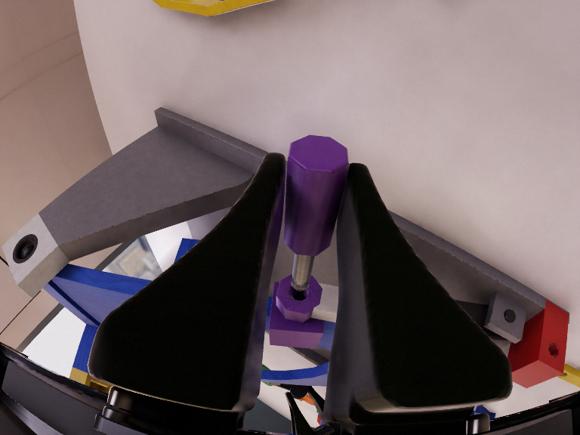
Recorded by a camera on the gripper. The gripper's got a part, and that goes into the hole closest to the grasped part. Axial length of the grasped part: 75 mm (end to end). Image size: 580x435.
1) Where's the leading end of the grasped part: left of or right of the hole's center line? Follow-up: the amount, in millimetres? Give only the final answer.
left, 0.5 mm
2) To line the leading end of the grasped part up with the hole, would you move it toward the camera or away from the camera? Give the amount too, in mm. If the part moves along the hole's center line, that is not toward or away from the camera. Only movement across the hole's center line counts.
away, 3.6 mm
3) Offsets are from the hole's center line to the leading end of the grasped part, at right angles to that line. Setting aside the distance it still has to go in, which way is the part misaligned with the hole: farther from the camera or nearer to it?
Nearer
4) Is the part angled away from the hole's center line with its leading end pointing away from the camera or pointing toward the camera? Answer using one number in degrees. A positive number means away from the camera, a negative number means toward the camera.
+1
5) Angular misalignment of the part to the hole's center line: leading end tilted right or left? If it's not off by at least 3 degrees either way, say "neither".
neither
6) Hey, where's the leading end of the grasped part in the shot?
(299, 287)
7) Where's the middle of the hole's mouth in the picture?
(299, 292)
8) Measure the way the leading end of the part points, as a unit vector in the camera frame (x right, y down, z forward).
[-0.04, 0.65, 0.76]
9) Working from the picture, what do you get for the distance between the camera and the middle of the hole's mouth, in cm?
14.9 cm
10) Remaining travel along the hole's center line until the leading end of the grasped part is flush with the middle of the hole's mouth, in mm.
11.8 mm
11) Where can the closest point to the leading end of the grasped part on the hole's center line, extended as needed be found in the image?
(301, 280)
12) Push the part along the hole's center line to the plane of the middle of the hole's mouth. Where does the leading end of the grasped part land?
(297, 298)
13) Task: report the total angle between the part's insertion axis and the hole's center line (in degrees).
1 degree
